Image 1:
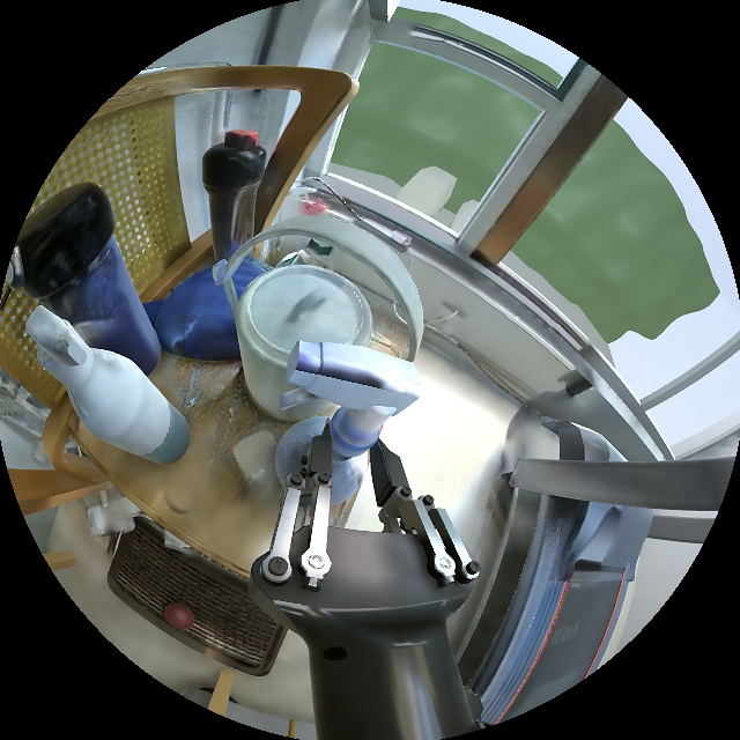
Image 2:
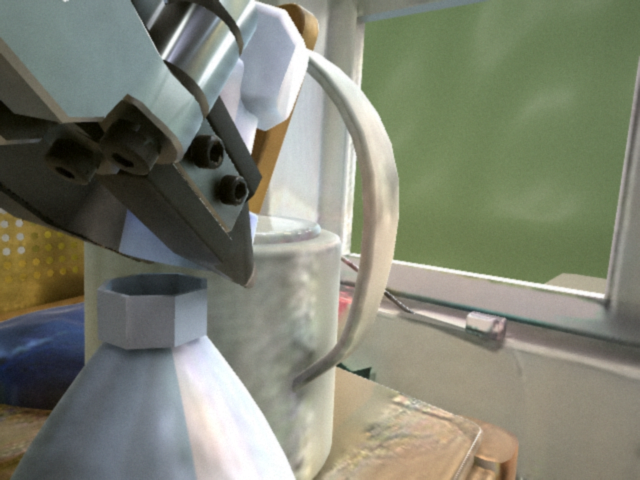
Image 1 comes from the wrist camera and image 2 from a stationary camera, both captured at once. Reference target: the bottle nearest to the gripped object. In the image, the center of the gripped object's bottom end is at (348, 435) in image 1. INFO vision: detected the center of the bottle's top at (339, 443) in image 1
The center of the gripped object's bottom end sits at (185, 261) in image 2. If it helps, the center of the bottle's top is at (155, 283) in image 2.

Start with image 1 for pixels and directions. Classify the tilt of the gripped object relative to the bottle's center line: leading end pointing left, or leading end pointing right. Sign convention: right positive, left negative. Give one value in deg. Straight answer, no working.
-6

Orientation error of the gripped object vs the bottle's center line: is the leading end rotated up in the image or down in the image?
Down

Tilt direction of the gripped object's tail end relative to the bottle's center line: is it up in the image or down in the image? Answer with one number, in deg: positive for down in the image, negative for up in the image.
-11

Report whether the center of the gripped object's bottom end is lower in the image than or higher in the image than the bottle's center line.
Higher

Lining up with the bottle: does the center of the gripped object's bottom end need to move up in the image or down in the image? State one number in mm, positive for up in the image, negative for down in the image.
-5.3
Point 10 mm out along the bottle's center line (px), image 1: (342, 440)
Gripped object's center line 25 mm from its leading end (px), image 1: (362, 418)
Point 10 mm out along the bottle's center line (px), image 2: (156, 244)
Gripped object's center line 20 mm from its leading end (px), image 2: (200, 186)
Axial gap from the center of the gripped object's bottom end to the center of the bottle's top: 5.3 mm
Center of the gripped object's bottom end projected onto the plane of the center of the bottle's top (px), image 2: (185, 281)
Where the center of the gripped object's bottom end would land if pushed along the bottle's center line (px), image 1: (347, 436)

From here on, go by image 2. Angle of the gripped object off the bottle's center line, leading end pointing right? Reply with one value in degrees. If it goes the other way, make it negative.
-11

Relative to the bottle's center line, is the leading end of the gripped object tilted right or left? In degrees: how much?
11° left
